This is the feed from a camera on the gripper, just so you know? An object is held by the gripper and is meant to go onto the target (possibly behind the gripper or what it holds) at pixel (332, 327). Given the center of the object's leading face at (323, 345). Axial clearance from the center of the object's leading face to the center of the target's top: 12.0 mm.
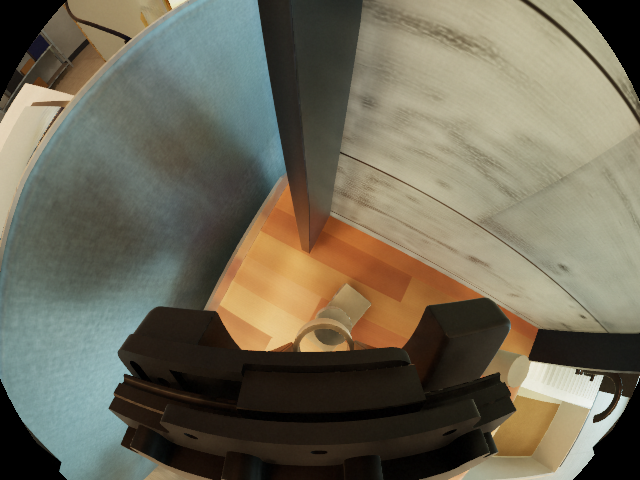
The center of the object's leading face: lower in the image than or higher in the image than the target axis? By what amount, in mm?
Lower, 11.0 mm

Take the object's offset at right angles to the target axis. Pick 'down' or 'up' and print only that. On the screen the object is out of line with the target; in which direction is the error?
down

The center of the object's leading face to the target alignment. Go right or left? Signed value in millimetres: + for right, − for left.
6.9

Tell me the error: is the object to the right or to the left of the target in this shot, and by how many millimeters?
To the left, 6.9 millimeters

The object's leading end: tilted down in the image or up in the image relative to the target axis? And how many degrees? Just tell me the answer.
Up, 7 degrees

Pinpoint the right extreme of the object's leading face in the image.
(352, 344)

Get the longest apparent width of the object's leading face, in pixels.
58 px

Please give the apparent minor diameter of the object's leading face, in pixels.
52 px

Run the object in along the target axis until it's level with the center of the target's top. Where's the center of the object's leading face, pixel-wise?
(323, 341)
